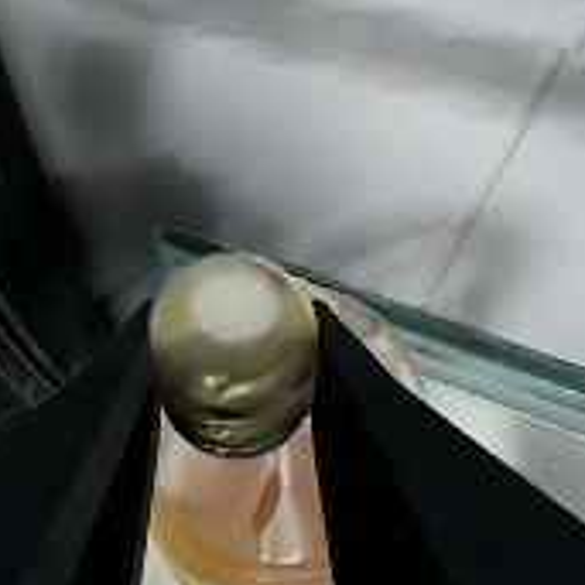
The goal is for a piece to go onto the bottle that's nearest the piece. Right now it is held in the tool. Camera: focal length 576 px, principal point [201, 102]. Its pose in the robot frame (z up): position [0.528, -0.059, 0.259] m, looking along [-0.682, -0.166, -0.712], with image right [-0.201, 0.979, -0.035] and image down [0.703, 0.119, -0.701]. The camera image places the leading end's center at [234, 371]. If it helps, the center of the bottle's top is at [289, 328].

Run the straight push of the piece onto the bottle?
Not yet. Shift the piece 9.5 mm right and 11.9 mm away from the camera. Then push it straight on.
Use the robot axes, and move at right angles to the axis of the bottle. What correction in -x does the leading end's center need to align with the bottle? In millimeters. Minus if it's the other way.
12.1
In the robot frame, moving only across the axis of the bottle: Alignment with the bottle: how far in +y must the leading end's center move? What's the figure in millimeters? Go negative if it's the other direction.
9.2
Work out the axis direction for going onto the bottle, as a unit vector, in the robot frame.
[0.00, 0.00, -1.00]
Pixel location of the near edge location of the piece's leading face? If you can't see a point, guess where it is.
[223, 459]
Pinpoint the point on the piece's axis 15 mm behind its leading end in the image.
[234, 336]
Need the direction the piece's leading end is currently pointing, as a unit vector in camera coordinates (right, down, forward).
[0.04, 0.71, 0.70]
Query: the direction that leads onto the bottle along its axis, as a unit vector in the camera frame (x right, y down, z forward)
[0.04, 0.70, 0.71]
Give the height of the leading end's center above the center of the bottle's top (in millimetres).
5.2 mm
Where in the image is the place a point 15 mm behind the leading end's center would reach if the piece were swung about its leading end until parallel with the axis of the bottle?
[235, 337]
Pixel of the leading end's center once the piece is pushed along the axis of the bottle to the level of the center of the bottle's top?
[234, 381]
